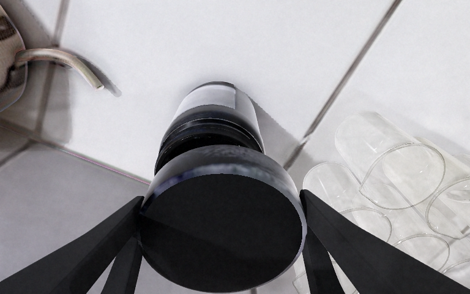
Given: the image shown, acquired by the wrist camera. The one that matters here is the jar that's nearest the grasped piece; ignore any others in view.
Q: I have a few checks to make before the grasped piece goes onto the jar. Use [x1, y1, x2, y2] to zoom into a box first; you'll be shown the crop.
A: [120, 34, 380, 294]
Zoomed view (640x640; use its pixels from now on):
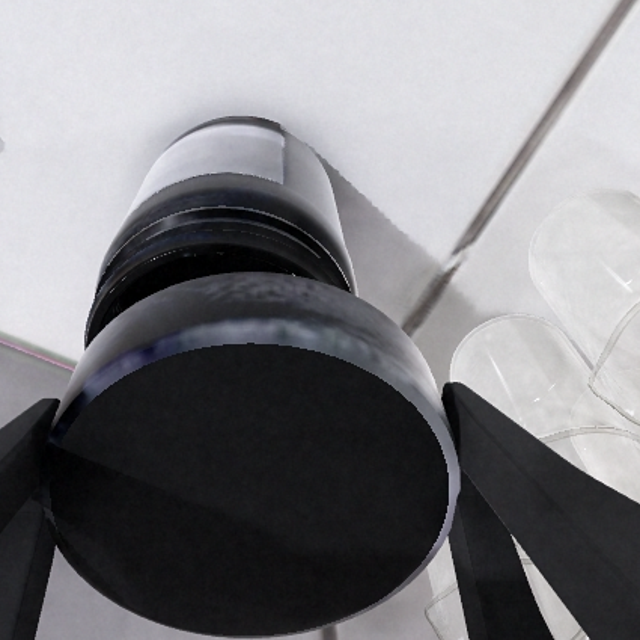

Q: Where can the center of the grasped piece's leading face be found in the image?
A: (253, 435)

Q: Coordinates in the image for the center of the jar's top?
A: (220, 366)

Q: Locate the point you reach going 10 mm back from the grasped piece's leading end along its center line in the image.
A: (251, 477)

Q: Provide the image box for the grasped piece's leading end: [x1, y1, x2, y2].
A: [64, 270, 439, 564]

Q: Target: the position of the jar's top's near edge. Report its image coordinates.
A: (228, 242)

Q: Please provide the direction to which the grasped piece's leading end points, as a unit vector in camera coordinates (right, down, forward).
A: [-0.02, -0.47, 0.88]

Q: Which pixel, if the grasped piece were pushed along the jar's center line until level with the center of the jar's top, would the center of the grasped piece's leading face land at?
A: (256, 348)

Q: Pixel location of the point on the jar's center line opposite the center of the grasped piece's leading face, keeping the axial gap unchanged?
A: (209, 456)

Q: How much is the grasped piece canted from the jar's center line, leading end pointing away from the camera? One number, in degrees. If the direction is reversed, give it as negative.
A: -2

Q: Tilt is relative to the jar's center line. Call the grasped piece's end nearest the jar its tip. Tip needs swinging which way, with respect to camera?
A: Away from the camera.

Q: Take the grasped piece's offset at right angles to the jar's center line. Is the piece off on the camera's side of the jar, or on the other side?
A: the camera's side

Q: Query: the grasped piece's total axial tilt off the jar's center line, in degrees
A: 2
